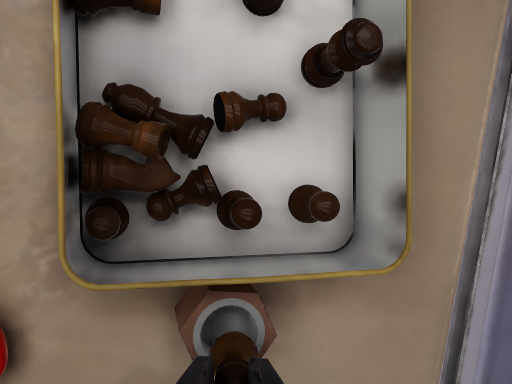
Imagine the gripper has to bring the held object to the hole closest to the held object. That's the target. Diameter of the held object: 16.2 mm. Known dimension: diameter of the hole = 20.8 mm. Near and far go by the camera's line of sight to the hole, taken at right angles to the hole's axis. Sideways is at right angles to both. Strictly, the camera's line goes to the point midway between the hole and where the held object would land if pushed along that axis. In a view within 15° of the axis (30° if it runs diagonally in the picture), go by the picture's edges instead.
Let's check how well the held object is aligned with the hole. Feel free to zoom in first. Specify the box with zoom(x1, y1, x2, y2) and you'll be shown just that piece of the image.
zoom(140, 264, 260, 384)
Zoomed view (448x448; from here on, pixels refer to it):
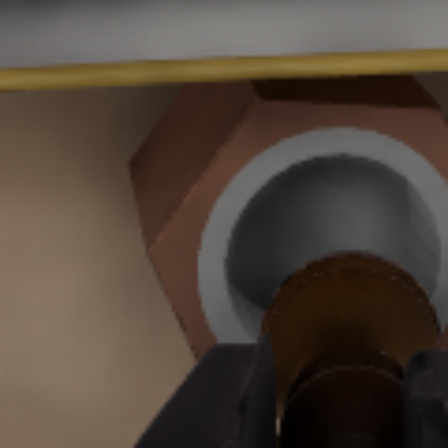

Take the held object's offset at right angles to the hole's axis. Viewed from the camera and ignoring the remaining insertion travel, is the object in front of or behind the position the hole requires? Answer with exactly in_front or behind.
behind

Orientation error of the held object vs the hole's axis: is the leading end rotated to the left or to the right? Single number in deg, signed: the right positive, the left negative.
9

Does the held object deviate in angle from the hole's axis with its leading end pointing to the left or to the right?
Right
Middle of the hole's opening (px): (334, 262)
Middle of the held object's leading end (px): (350, 331)
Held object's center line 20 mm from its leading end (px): (352, 425)
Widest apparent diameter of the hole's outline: 223 px
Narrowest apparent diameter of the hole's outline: 207 px
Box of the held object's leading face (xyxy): [262, 245, 436, 417]
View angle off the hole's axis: 20°
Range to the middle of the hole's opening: 18.1 cm
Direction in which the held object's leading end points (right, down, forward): [-0.05, -0.04, 1.00]
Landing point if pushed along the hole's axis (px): (333, 297)
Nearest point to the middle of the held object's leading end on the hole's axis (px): (351, 294)
